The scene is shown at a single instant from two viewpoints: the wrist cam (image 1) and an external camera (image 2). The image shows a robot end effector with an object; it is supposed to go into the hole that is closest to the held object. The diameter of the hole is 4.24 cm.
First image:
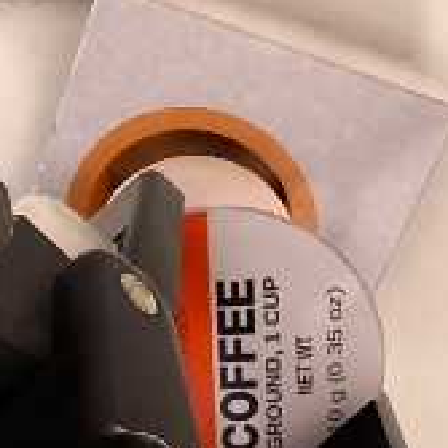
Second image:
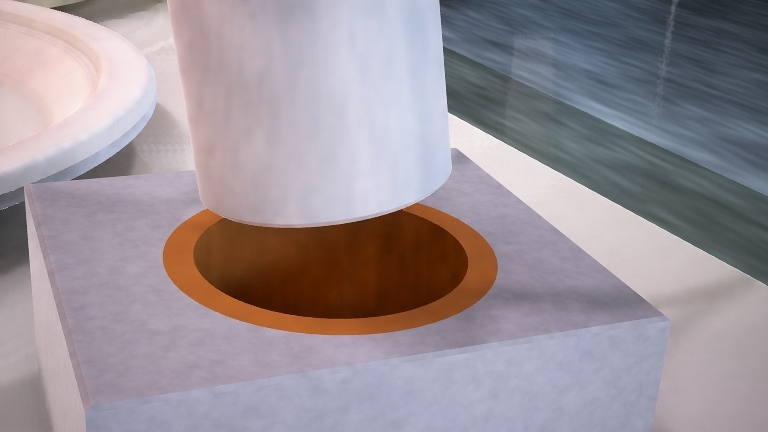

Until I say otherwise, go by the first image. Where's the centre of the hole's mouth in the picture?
[188, 229]

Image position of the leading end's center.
[193, 251]

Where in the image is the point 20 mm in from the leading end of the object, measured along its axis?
[201, 293]

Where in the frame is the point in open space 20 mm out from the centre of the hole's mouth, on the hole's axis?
[180, 273]

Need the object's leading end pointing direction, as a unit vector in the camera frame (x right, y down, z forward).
[0.02, -0.19, 0.98]

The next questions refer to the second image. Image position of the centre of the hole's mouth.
[331, 252]

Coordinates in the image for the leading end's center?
[326, 183]

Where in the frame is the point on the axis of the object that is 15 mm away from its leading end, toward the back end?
[315, 88]

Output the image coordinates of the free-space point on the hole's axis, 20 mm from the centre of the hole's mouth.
[337, 130]

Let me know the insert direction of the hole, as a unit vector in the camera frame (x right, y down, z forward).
[-0.06, 0.91, 0.40]

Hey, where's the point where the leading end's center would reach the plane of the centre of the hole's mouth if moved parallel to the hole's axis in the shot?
[324, 248]

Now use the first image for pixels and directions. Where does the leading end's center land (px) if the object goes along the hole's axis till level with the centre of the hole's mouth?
[196, 229]

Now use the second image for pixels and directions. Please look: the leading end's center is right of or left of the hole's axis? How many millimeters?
1.2 mm left

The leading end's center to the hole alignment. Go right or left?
right

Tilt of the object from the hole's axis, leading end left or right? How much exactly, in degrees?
9 degrees right

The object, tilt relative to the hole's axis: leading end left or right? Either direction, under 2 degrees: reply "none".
right

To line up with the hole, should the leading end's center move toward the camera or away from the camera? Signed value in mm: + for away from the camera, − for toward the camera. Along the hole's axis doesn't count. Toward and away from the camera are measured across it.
-1.2

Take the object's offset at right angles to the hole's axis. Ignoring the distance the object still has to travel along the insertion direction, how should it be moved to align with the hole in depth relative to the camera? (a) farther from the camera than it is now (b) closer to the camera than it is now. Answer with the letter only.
b

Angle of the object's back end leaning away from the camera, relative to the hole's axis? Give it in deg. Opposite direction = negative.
3

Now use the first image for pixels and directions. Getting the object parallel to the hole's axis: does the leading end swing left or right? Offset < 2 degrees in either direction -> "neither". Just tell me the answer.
right
